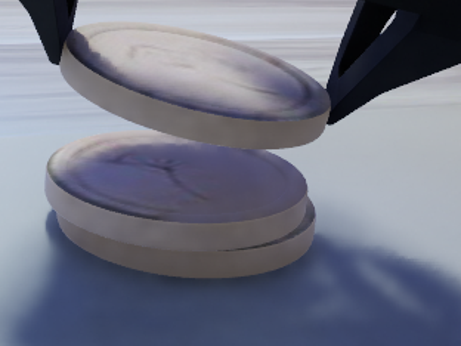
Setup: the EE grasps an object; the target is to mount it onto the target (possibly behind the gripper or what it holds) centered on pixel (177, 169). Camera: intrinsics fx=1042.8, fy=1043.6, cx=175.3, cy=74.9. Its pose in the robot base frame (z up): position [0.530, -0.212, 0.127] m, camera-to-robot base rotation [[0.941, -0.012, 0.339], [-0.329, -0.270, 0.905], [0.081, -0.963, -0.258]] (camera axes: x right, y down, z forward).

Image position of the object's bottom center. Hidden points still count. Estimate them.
(192, 93)
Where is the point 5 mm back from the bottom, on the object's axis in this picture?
(196, 77)
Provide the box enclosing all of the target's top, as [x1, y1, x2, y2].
[46, 128, 308, 221]
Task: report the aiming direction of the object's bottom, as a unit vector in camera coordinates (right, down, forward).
[-0.23, 0.93, 0.29]
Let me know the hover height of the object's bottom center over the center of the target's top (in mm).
25.4 mm
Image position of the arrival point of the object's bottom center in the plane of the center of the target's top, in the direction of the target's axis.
(185, 175)
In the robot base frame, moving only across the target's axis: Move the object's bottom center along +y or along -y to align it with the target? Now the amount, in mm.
+y, 5.0 mm
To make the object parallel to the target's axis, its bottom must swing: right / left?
Right
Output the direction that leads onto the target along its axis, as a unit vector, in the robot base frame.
[0.00, 0.00, -1.00]
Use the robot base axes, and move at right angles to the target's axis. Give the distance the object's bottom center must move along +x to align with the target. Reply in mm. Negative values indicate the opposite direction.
-0.6
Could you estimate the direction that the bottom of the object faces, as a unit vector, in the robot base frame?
[-0.13, 0.09, -0.99]
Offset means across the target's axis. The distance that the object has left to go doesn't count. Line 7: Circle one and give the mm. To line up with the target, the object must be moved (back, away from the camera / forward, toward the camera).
Back, away from the camera, 4.5 mm
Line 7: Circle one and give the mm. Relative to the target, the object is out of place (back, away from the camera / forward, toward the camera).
Forward, toward the camera, 4.5 mm
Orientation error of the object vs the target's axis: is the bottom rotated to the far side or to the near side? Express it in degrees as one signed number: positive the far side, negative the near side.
2
